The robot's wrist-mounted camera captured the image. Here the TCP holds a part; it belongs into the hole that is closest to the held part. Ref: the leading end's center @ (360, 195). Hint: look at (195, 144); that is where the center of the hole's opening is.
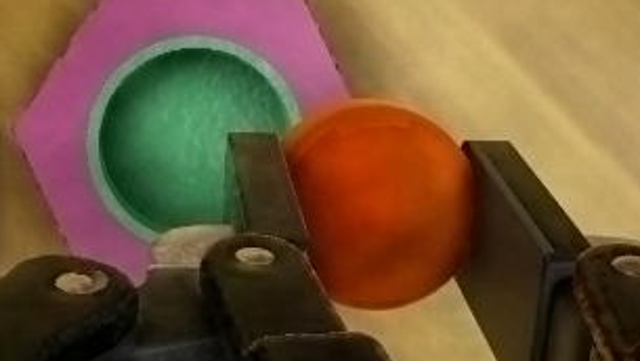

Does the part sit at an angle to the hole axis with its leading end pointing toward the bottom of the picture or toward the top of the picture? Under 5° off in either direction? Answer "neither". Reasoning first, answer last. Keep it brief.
Leading end at (360, 195)
10 mm back along its center line: (376, 208)
If it were straight, that would be at (372, 208)
The difference has a component of 0.8 px toward the bottom of the picture
At about 6.99 px/mm, that's 0.8 / 6.99 = 0.1 mm
Its rear end leans asin(0.1 / 10) = 1° that way, so its leading end points toward the top of the picture
=> neither

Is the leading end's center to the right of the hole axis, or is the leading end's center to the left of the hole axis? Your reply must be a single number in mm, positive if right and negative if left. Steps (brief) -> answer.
Leading end at (360, 195), hole at (195, 144)
Gap along the axis ≈ 34.8 mm
Pushed straight in, it lands at (325, 162)
Its miss has a component of 130.1 px right
Scale that way ≈ 5.54 px/mm
Offset = 130.1 / 5.54 = 23.5 mm
=> 23.5

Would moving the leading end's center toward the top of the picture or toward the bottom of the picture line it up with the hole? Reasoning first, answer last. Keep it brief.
Leading end at (360, 195), hole at (195, 144)
Gap along the axis ≈ 34.8 mm
Pushed straight in, it lands at (325, 162)
Its miss has a component of 17.1 px toward the bottom of the picture
Scale that way ≈ 5.48 px/mm
Offset = 17.1 / 5.48 = 3.1 mm
=> up

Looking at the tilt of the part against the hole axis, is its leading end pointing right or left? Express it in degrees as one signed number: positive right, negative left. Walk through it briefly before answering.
Leading end at (360, 195)
10 mm back along its center line: (376, 208)
If it were straight, that would be at (372, 208)
The difference has a component of 3.4 px right
At about 7.1 px/mm, that's 3.4 / 7.1 = 0.5 mm
Its rear end leans asin(0.5 / 10) = 3° that way, so its leading end points left
=> -3

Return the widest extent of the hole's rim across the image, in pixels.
195

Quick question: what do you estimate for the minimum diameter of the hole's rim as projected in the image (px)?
192

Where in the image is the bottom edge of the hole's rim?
(195, 241)

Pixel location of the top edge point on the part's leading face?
(361, 97)

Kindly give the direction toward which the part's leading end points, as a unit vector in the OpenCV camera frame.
[-0.02, -0.07, 1.00]

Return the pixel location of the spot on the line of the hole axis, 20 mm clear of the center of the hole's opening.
(199, 160)

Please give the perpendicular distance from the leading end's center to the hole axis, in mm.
23.7
